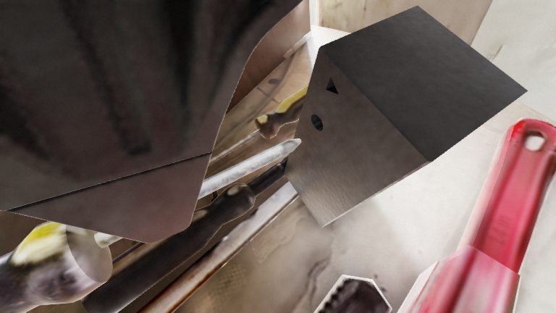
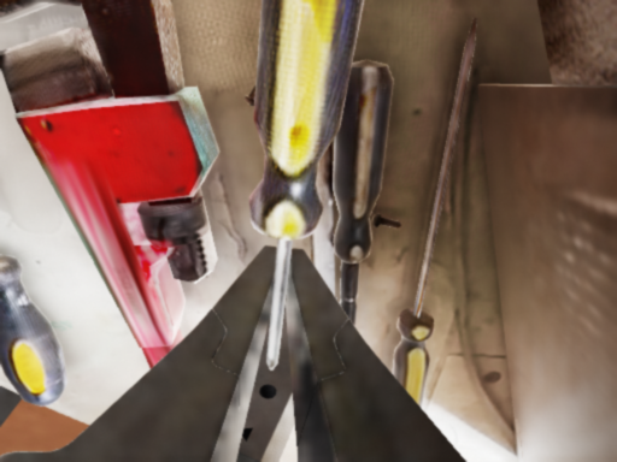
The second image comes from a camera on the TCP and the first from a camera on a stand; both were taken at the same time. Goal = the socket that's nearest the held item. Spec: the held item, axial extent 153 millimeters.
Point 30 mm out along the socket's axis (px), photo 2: (275, 332)
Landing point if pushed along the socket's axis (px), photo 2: (269, 381)
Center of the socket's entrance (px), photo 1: (316, 122)
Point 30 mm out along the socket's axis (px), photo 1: (240, 163)

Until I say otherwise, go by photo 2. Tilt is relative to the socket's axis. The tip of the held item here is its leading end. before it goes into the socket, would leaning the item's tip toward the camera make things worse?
no

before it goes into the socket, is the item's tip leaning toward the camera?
no
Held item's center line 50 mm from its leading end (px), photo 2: (285, 265)
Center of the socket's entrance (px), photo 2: (268, 391)
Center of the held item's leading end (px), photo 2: (271, 368)
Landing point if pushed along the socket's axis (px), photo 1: (316, 131)
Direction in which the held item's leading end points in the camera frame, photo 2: [-0.14, 0.83, 0.54]

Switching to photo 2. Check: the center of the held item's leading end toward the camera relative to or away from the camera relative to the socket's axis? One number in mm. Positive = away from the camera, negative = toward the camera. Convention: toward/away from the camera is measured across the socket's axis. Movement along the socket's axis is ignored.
4.6

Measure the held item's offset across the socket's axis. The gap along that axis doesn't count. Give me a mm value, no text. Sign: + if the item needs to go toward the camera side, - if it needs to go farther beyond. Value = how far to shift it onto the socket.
4.6
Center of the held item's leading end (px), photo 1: (300, 140)
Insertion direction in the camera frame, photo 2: [-0.13, 0.87, 0.47]

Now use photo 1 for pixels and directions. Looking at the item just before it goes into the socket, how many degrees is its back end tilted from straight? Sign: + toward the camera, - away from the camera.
+3°

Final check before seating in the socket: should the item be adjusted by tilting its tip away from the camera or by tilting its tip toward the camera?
It should be adjusted by tilting its tip 3° toward the camera.
